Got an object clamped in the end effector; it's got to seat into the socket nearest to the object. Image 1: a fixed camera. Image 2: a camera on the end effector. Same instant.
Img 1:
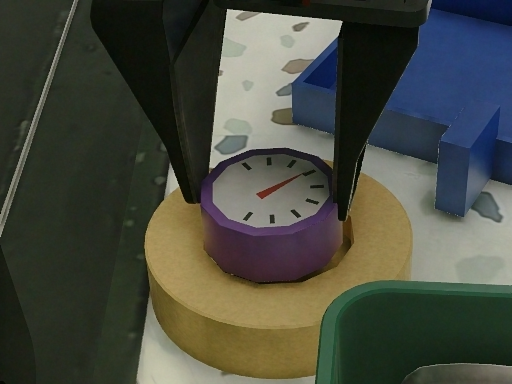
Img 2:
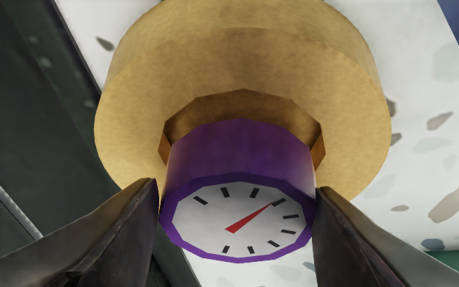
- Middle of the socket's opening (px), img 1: (278,232)
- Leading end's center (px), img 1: (273,235)
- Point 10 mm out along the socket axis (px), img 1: (277,210)
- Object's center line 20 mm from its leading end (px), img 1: (270,189)
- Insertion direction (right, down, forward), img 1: [0.04, 0.79, 0.61]
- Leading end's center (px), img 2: (240,170)
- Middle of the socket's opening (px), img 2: (241,152)
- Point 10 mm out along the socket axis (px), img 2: (241,177)
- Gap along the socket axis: 2.9 mm
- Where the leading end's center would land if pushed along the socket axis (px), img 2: (240,163)
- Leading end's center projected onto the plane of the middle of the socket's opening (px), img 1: (273,242)
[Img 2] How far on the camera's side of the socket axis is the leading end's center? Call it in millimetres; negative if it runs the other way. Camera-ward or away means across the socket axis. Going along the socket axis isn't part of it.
-5.1
